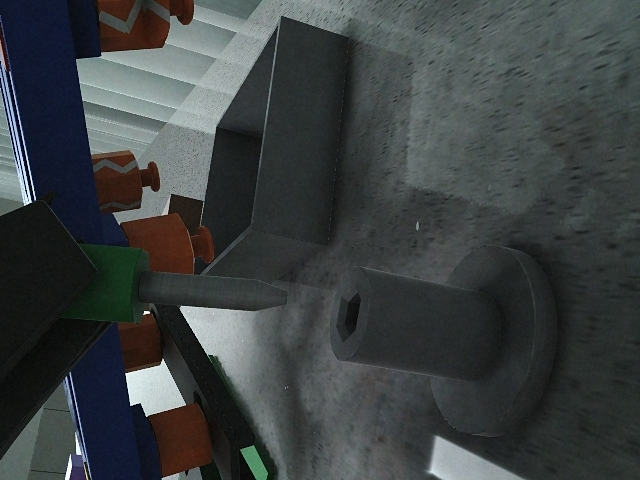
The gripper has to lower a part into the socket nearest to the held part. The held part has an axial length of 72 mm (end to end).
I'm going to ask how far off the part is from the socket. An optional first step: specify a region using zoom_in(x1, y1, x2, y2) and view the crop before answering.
zoom_in(140, 150, 410, 420)
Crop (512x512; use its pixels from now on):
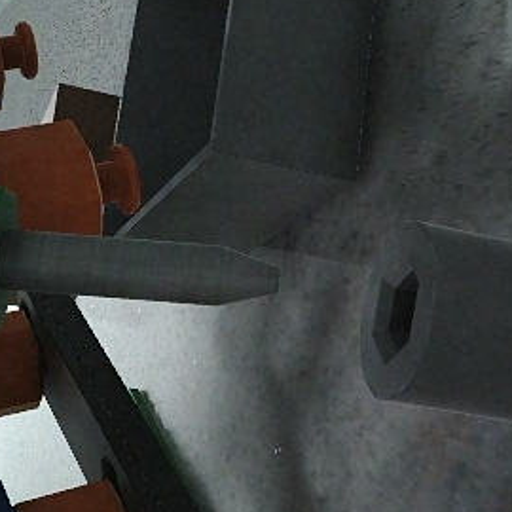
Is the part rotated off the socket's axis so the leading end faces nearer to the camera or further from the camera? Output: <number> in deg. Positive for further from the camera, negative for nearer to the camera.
-19
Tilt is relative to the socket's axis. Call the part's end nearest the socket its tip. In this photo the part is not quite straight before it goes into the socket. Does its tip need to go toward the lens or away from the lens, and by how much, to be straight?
Away from the lens, 19°
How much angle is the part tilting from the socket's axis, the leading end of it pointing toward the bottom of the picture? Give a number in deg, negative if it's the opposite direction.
-6
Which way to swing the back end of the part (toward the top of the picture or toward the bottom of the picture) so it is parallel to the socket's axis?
up
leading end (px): (279, 280)
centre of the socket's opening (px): (394, 309)
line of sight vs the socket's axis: 68 degrees
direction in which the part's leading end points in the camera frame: [1.00, 0.08, 0.02]
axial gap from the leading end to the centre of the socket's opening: 15.5 mm
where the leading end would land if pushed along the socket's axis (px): (401, 303)
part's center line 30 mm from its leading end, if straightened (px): (20, 231)
